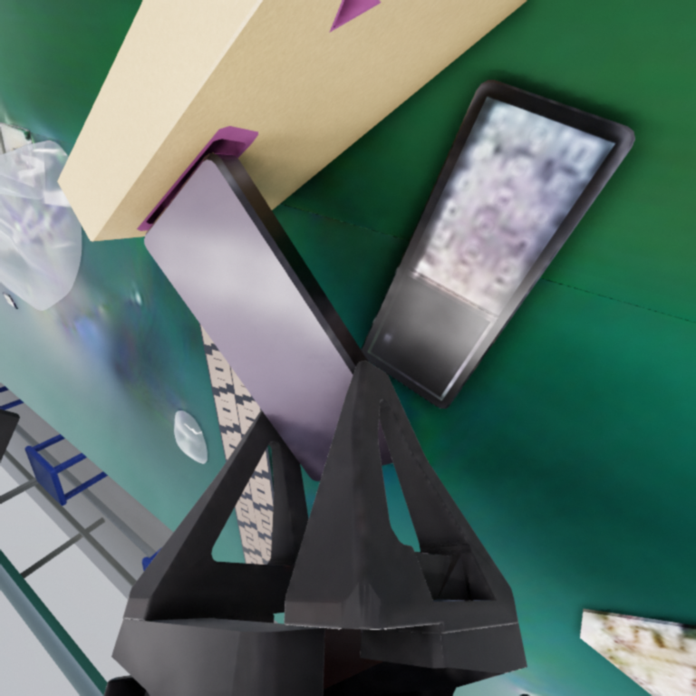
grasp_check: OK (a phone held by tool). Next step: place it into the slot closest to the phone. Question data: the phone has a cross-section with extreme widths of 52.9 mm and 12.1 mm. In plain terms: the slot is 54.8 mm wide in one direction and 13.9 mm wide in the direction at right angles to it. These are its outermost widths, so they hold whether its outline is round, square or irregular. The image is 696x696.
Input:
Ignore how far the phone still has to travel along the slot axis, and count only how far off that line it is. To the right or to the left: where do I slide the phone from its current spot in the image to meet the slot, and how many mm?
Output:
To the right, 5.1 mm
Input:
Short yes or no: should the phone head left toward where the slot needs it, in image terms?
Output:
No
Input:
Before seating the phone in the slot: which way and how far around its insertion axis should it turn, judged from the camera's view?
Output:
counterclockwise 4.1°
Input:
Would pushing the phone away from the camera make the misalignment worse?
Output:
No
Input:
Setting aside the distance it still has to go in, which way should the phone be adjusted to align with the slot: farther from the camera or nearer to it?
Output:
Farther
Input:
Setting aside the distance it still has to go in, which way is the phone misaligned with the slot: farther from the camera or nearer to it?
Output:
Nearer
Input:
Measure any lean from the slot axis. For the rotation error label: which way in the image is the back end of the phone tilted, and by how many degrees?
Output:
Right, 7.4°
